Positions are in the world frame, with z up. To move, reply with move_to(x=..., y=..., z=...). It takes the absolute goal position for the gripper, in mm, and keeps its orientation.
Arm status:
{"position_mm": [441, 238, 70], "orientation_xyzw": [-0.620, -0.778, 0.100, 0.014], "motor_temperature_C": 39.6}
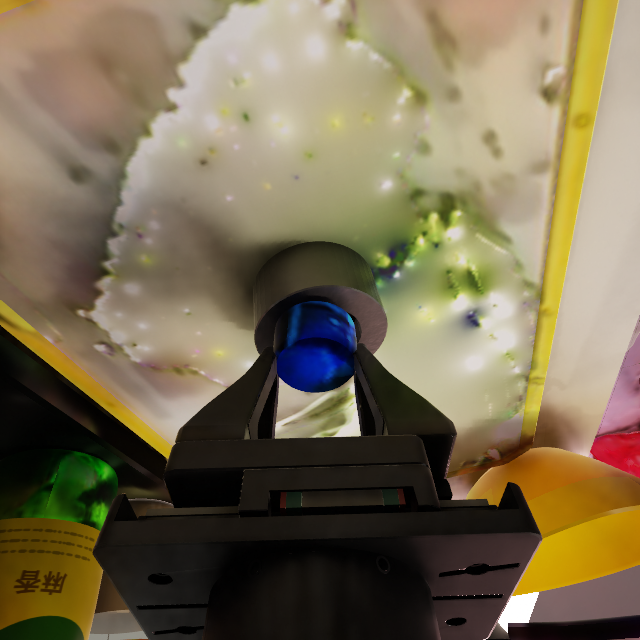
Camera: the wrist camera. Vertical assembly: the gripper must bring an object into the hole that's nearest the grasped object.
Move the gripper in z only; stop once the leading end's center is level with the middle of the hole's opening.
move_to(x=441, y=238, z=64)

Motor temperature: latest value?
39.6 C
